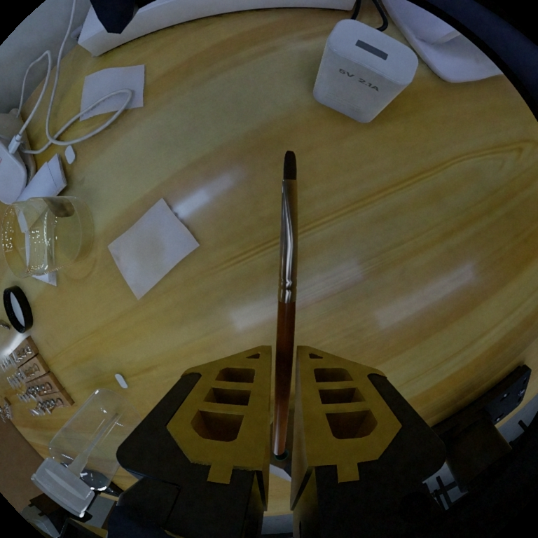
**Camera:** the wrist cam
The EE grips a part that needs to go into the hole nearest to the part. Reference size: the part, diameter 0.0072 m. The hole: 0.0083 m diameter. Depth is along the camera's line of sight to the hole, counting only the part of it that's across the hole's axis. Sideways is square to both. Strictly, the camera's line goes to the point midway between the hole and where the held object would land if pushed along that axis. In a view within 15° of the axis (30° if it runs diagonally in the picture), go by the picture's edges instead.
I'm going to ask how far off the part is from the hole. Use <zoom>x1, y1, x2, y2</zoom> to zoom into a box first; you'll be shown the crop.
<zoom>220, 400, 320, 500</zoom>
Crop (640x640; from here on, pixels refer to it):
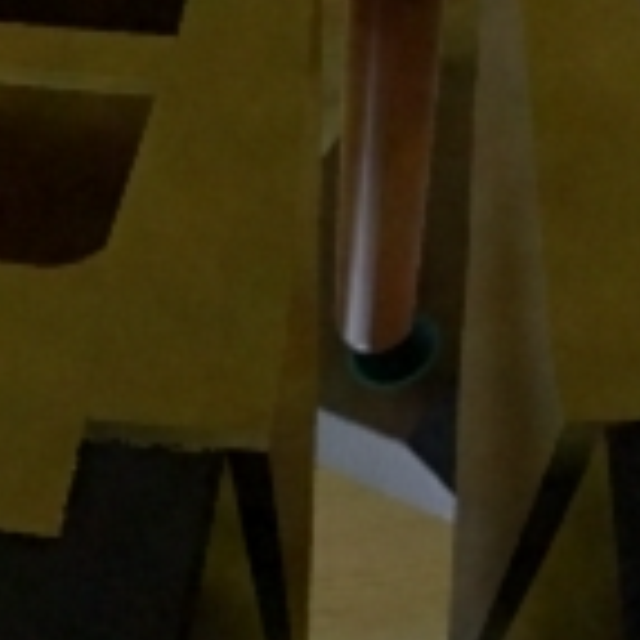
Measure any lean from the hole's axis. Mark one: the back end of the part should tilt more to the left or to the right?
left
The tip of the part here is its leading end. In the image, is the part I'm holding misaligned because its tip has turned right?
No
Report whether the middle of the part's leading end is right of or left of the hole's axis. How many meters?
0.0002 m left
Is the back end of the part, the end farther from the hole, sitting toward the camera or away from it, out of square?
Toward the camera
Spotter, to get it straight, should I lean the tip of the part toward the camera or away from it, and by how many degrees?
Toward the camera, 20°
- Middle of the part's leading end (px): (372, 328)
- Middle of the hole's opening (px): (393, 349)
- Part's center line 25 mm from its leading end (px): (381, 205)
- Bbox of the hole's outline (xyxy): [353, 315, 434, 383]
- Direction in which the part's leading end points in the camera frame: [0.00, 0.94, 0.35]
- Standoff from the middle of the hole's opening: 0.0047 m
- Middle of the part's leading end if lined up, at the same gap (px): (374, 327)
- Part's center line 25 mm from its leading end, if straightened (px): (258, 189)
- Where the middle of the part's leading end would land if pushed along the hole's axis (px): (391, 350)
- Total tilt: 26°
